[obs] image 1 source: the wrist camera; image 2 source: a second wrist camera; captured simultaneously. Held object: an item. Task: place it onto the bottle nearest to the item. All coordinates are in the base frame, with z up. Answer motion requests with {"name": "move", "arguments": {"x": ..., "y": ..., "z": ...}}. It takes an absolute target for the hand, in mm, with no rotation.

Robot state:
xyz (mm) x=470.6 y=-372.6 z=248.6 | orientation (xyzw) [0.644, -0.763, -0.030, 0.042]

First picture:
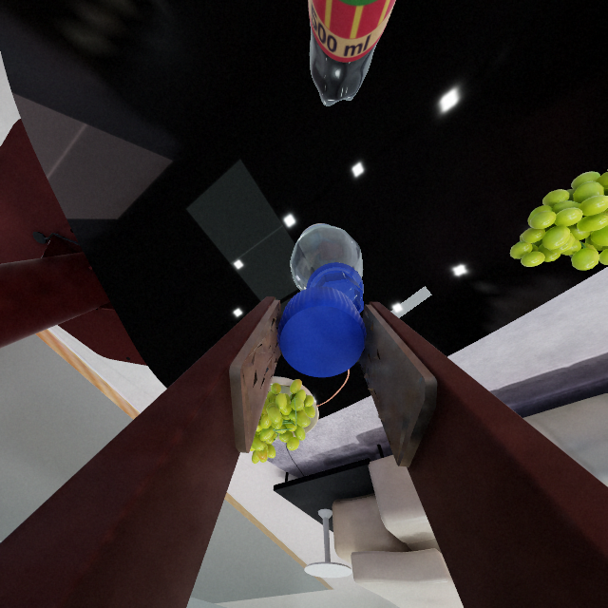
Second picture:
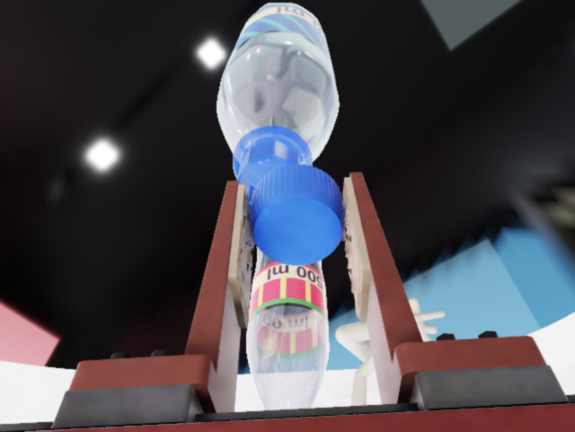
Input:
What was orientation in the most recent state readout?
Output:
[0.644, -0.763, -0.030, 0.042]

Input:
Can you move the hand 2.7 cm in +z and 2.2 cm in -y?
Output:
{"name": "move", "arguments": {"x": 470.6, "y": -394.6, "z": 275.6}}

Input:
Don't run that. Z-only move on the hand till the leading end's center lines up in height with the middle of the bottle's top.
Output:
{"name": "move", "arguments": {"x": 470.6, "y": -372.6, "z": 233.1}}
